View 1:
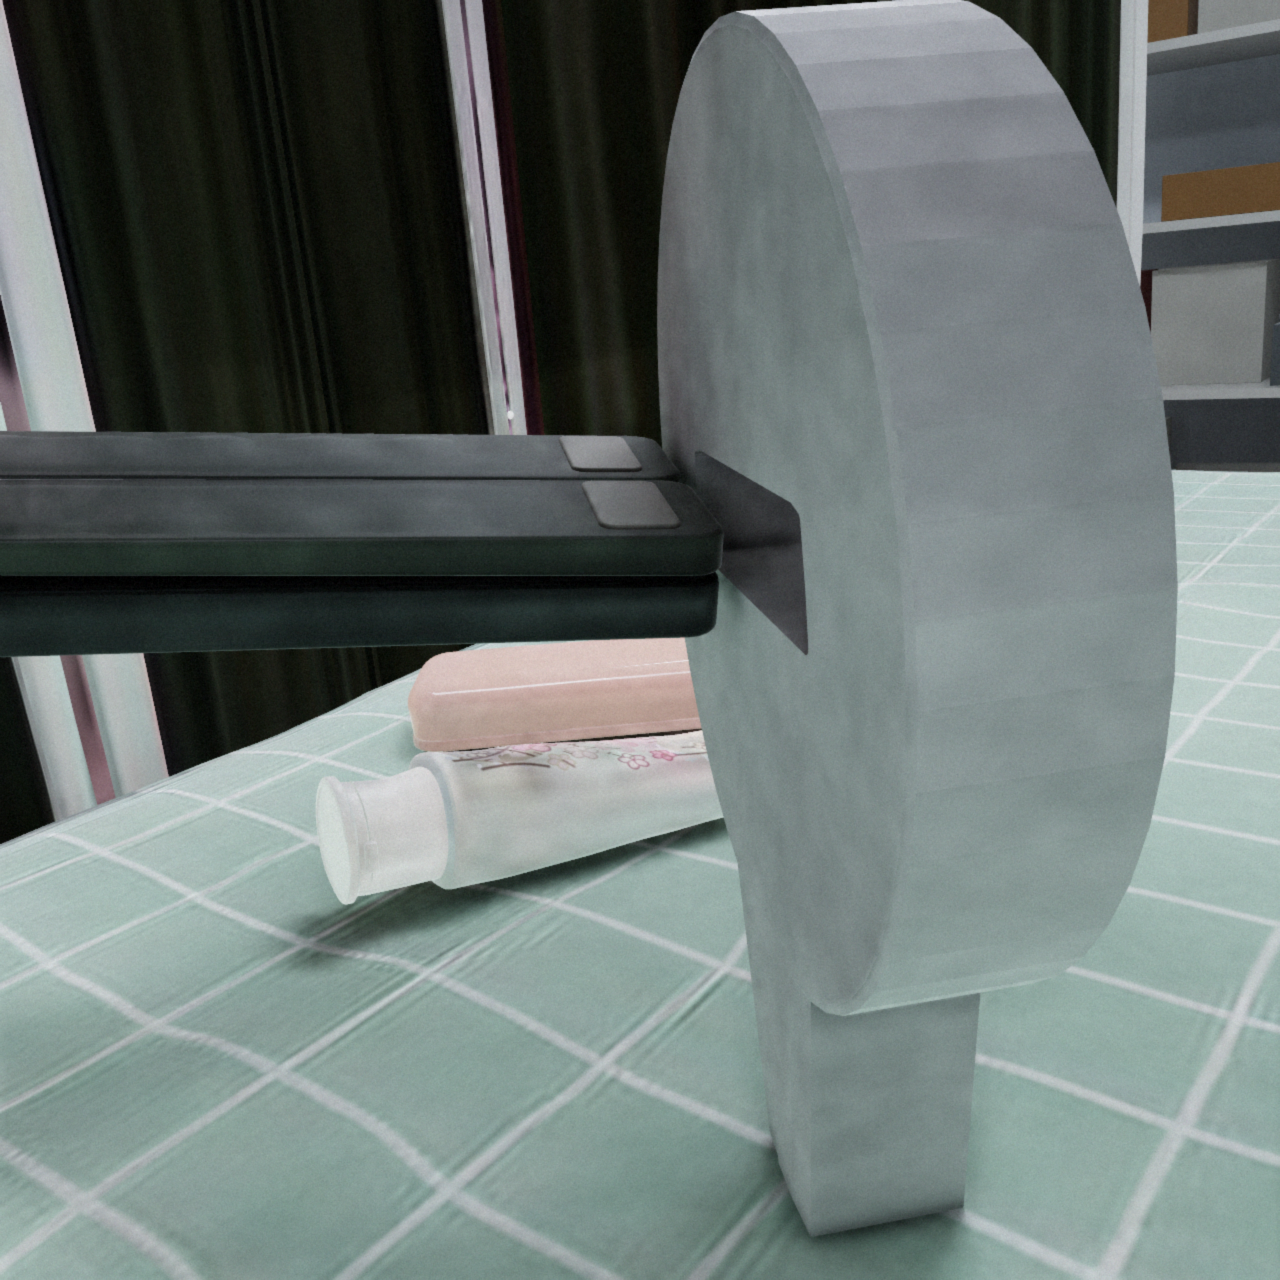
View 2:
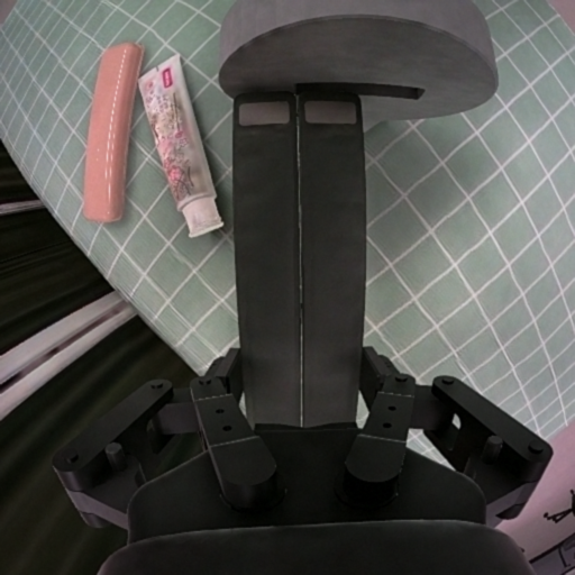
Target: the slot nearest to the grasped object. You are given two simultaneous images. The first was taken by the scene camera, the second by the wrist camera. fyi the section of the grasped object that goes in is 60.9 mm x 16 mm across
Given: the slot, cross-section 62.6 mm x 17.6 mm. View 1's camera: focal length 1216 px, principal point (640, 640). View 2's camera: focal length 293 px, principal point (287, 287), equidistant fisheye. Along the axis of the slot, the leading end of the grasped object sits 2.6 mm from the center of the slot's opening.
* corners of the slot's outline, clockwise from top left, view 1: (693, 446), (800, 508), (808, 658), (701, 553)
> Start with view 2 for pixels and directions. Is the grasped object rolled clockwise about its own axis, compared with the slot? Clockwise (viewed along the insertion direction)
yes
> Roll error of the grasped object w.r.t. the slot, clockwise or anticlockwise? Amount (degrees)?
clockwise, 8°
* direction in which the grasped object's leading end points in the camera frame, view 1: [0.98, -0.02, 0.17]
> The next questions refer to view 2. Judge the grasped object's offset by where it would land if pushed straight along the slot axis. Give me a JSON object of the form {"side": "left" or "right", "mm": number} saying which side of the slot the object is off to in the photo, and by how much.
{"side": "left", "mm": 29.9}
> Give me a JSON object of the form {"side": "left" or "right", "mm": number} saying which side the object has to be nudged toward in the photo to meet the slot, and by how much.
{"side": "right", "mm": 29.9}
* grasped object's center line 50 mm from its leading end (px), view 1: (369, 525)
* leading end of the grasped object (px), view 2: (296, 96)
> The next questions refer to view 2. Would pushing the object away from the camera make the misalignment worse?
Yes
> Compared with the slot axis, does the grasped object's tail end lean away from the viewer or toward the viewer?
toward
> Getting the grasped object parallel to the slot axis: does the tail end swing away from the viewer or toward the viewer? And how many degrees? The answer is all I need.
away, 7°
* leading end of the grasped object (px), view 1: (684, 524)
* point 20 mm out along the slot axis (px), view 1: (598, 552)
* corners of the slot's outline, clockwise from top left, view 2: (290, 83), (428, 89), (417, 99), (295, 95)
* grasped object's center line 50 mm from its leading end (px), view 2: (299, 193)
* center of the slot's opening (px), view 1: (741, 535)
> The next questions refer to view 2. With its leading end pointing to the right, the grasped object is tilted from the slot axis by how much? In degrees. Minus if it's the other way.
-1
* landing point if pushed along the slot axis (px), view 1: (700, 522)
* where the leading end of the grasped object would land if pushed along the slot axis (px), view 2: (296, 91)
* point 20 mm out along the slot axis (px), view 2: (360, 127)
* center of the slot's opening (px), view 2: (359, 89)
